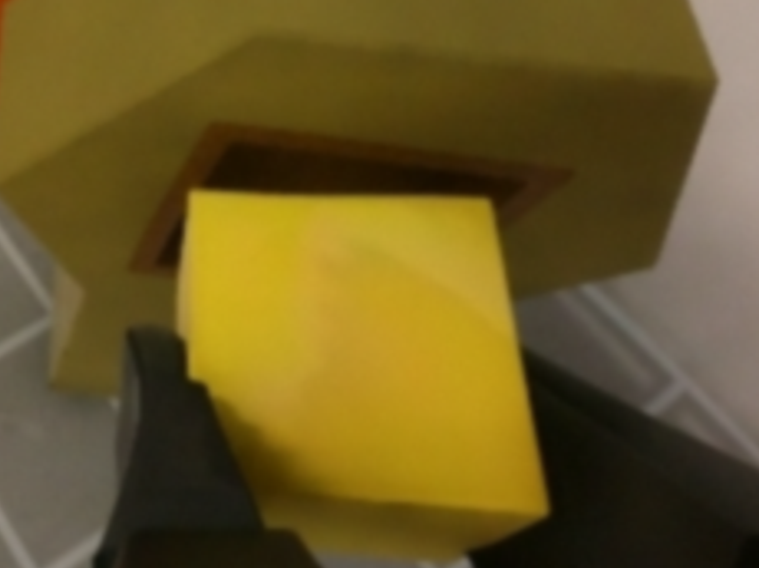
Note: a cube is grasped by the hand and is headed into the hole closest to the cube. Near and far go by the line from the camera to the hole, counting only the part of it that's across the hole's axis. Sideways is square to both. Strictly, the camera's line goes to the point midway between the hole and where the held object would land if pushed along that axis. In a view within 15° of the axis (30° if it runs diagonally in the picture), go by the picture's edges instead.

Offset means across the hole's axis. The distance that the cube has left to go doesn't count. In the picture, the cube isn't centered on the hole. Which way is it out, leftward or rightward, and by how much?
Leftward, 1 mm

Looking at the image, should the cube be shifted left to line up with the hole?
No

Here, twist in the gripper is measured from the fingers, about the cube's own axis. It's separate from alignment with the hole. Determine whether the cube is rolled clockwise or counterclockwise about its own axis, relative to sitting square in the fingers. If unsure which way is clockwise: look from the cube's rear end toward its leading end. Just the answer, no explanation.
Counterclockwise

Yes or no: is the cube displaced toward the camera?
Yes

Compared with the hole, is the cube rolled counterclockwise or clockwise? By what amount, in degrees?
Counterclockwise, 12.2 degrees
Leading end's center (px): x=312, y=253
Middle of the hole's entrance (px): x=320, y=228
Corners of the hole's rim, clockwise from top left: x=230, y=140, x=543, y=178, x=388, y=295, x=149, y=265
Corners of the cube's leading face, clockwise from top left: x=188, y=186, x=499, y=193, x=413, y=308, x=173, y=298
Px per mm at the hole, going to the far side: 3.0
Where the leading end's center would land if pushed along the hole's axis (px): x=307, y=202
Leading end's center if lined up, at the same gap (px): x=325, y=277
